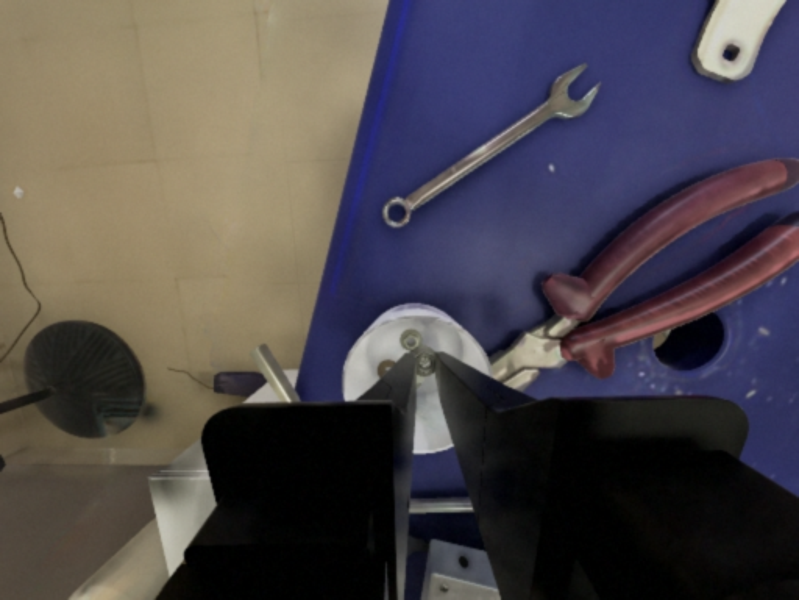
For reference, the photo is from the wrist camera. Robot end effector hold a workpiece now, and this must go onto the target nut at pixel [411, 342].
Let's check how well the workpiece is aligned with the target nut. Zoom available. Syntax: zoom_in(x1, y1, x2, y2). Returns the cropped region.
zoom_in(330, 280, 490, 440)
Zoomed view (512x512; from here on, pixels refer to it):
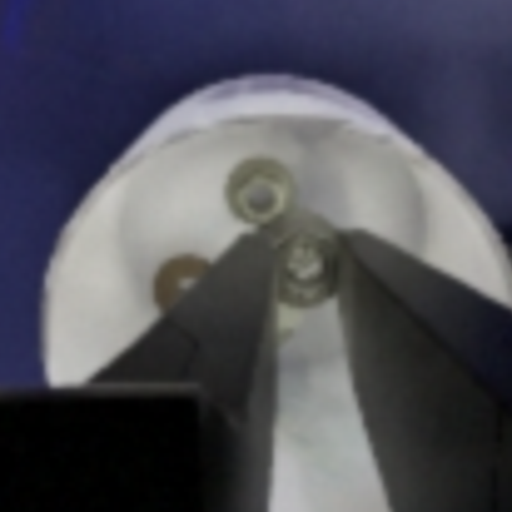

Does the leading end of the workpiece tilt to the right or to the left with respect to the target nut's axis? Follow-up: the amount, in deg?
Unclear from this view: somewhere between 38° left and 2° right. A closer look or another angle would help.

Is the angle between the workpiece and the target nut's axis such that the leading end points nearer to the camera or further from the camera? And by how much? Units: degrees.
Hard to tell from this view: probably between 3° nearer and 40° further. I'd look again from closer, or from another side.

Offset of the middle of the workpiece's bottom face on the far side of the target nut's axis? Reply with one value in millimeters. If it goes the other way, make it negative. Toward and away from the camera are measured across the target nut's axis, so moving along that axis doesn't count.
-0.6

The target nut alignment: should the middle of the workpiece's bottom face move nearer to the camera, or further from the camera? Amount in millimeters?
0.6 mm further

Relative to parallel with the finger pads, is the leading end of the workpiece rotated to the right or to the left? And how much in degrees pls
Unclear from this view: somewhere between 7° left and 25° right. I'd look again from closer, or from another side.

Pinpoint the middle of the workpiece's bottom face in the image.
[301, 258]

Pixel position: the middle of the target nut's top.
[260, 199]

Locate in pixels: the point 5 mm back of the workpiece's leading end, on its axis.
[304, 264]

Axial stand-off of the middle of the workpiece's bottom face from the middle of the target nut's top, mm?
Can't tell exactly at this size: about 22 to 37 mm. A closer look would help.

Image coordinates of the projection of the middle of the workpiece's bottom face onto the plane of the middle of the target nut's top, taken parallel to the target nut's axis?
[291, 194]

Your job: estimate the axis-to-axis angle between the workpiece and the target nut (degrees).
14
